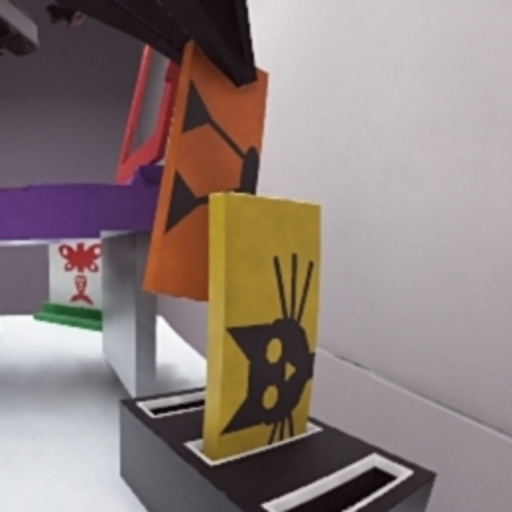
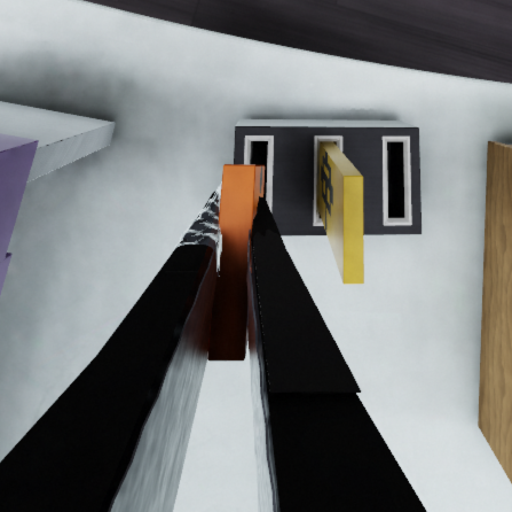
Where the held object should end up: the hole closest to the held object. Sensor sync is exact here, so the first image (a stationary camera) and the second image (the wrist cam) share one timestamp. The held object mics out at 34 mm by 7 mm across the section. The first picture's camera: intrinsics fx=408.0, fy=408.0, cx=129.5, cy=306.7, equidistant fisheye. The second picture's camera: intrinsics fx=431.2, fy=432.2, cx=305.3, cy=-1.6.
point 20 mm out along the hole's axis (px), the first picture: x=199, y=345
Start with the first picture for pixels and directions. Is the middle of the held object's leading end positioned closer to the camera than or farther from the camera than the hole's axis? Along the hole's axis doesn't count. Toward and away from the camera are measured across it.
closer
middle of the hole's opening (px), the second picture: x=258, y=180
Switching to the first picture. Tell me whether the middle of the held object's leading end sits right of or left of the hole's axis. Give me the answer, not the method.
left
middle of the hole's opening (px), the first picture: x=197, y=400
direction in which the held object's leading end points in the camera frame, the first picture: [-0.18, 0.98, 0.05]
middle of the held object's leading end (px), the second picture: x=253, y=210
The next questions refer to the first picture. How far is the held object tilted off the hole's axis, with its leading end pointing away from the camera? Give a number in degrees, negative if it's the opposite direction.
-7
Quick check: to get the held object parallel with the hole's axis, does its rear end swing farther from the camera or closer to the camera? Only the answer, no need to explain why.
closer
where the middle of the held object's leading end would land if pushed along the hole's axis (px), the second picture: x=256, y=187
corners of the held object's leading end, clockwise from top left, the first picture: x=141, y=290, x=226, y=306, x=238, y=308, x=150, y=292
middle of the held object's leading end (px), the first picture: x=192, y=299
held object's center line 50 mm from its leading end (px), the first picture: x=215, y=156
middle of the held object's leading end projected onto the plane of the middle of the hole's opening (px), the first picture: x=189, y=401
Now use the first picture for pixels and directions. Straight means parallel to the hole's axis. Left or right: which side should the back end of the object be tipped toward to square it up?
Left
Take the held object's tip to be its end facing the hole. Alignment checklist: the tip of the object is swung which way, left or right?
left
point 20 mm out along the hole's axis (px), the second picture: x=256, y=191
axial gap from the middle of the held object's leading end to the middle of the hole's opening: 35.8 mm
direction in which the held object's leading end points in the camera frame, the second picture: [-0.07, 0.36, 0.93]
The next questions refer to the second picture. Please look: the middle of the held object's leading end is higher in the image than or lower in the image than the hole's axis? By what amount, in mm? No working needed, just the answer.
lower, 3.0 mm
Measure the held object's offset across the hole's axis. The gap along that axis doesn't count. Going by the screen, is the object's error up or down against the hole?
The error is down on the screen.
